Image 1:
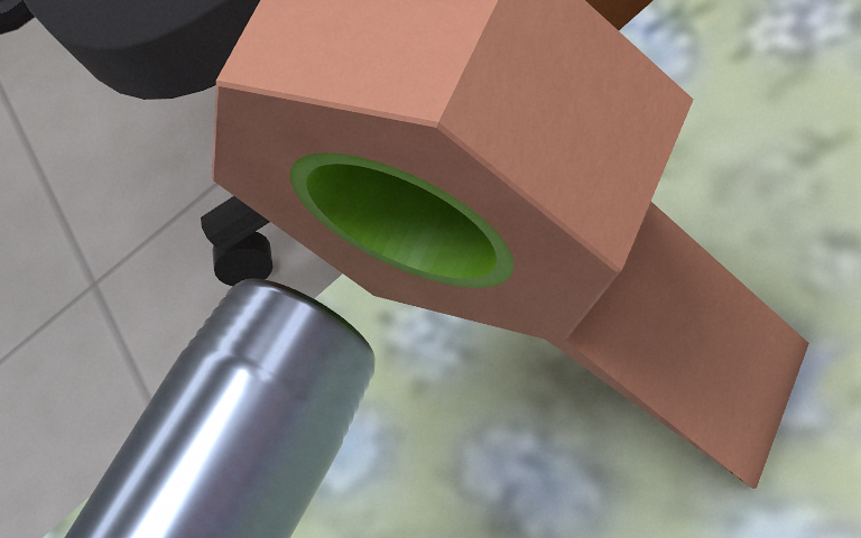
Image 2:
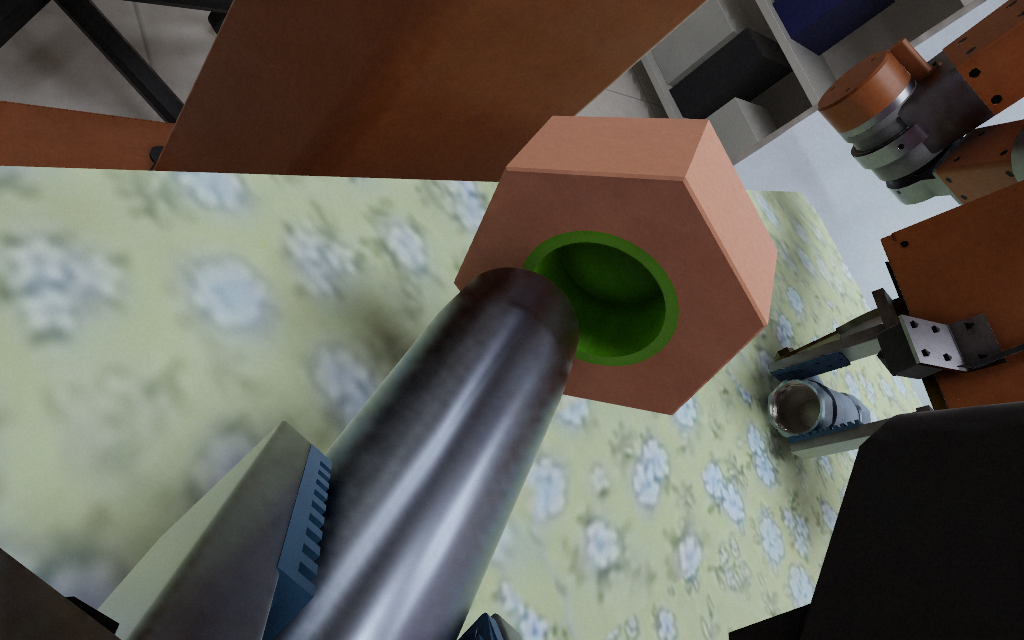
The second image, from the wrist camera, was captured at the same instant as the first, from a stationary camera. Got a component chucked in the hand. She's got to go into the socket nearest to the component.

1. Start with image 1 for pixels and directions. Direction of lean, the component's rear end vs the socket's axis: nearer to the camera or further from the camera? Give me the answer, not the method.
Nearer

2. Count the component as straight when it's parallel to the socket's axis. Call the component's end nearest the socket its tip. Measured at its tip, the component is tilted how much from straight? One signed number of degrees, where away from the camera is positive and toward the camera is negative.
+2°

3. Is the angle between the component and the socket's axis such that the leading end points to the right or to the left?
Right

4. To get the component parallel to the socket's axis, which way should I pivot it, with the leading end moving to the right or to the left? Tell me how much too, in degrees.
Left, 4°

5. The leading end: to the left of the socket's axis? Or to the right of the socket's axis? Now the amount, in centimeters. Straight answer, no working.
Left, 0.71 cm

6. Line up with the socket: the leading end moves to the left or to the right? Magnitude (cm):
Right, 0.71 cm

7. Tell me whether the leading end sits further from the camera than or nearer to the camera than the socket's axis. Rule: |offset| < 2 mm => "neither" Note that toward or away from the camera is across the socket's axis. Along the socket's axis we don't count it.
Further

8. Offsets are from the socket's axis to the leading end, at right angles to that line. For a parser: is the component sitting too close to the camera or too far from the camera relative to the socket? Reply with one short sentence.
It is too far from the camera.
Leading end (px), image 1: (305,325)
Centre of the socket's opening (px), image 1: (400,223)
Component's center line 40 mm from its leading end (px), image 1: (190,519)
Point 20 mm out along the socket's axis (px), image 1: (353,321)
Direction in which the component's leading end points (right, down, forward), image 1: [0.45, -0.80, 0.40]
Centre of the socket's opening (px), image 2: (595,303)
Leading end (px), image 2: (520,319)
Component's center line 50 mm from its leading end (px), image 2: (428,471)
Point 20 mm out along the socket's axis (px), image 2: (572,350)
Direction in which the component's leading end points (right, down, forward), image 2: [0.34, -0.54, 0.77]
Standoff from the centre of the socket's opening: 2.06 cm
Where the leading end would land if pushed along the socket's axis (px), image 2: (549,272)
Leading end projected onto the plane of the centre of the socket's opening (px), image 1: (353,228)
